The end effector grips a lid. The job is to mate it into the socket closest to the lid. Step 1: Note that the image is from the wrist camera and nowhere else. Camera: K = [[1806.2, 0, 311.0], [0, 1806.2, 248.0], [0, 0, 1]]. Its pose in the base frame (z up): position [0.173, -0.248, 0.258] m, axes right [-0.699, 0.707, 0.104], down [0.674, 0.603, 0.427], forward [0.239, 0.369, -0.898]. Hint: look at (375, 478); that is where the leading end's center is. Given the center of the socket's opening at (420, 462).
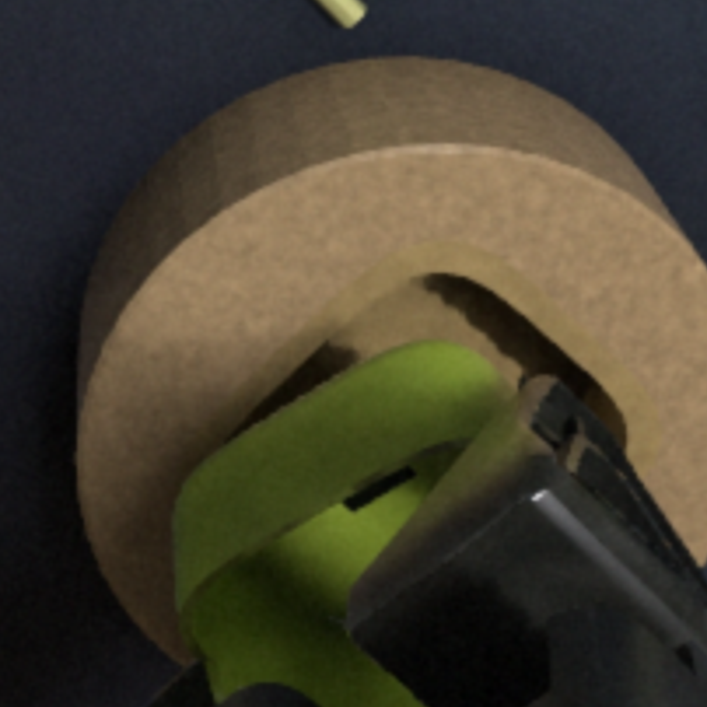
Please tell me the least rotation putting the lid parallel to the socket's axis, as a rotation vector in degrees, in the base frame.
[10, -6, 0]
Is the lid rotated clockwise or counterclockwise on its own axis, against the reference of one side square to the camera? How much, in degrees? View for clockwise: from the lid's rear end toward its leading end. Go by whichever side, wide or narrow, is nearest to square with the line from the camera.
22° counterclockwise
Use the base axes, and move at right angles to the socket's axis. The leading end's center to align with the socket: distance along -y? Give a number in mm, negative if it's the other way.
-10
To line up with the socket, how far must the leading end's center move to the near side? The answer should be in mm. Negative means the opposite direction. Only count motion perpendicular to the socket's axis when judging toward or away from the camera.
-8
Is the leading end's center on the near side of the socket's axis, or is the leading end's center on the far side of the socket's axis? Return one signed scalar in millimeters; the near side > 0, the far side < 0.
8
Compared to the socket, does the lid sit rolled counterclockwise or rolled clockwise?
clockwise
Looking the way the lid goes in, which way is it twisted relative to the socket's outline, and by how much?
Clockwise, 10°
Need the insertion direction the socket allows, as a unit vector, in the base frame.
[0.00, 0.00, -1.00]
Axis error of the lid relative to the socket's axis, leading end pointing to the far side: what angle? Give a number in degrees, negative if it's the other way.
-12
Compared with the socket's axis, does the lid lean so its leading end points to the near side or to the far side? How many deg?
12° to the near side
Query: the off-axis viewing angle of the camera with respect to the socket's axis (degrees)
34
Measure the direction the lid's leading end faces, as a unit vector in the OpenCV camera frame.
[-0.16, -0.60, 0.79]
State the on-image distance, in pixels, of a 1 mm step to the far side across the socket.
6.4
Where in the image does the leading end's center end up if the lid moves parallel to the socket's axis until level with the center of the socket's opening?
(362, 423)
